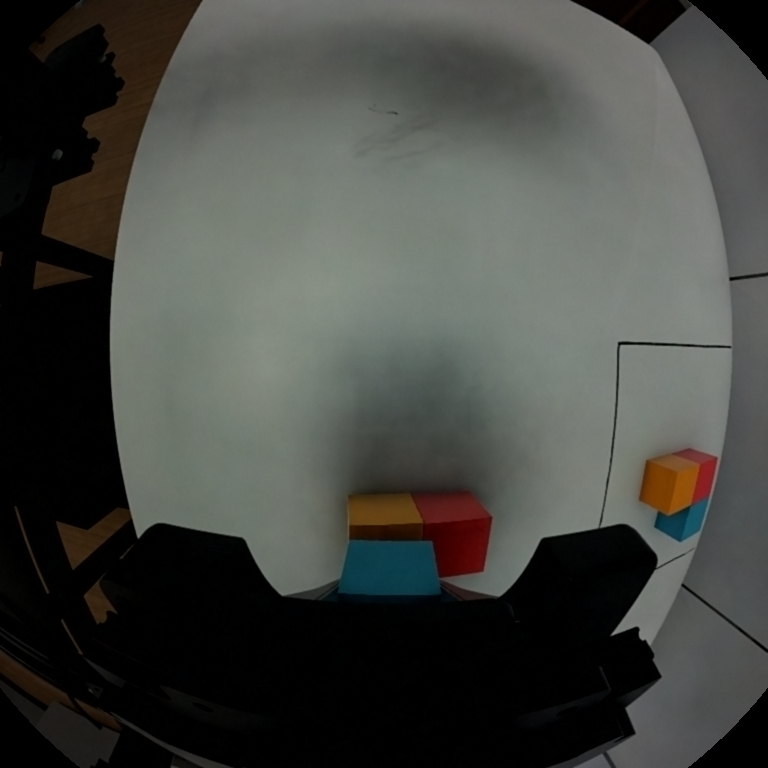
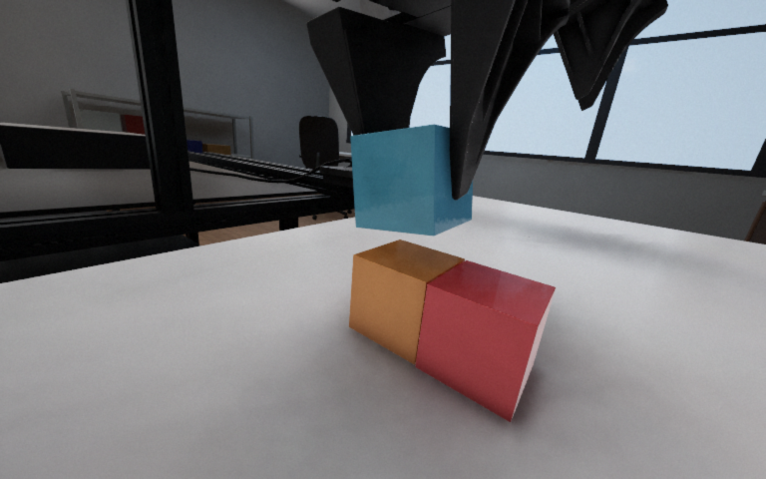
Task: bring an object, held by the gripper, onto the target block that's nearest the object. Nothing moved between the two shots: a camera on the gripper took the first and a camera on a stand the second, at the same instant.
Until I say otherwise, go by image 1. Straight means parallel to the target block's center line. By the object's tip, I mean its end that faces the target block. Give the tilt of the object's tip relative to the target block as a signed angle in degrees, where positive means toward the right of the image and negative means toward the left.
+8.2°
